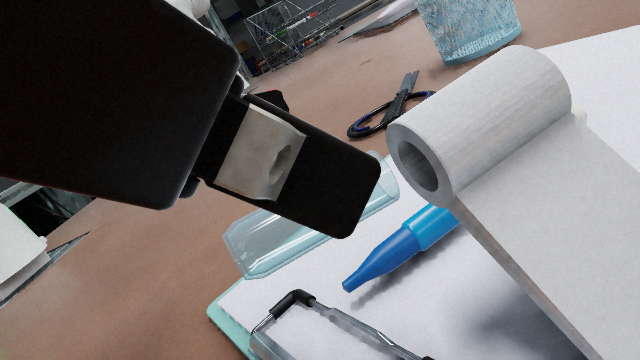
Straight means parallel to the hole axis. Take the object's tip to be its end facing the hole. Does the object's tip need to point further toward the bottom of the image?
No
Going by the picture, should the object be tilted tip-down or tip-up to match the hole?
tip-up
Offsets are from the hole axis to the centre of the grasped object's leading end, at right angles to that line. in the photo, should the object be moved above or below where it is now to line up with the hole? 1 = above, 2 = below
2
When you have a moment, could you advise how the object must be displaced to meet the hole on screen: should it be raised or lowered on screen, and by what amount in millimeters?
Lowered, 3.3 mm
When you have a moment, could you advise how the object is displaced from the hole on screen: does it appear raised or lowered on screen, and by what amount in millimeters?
Raised, 3.3 mm
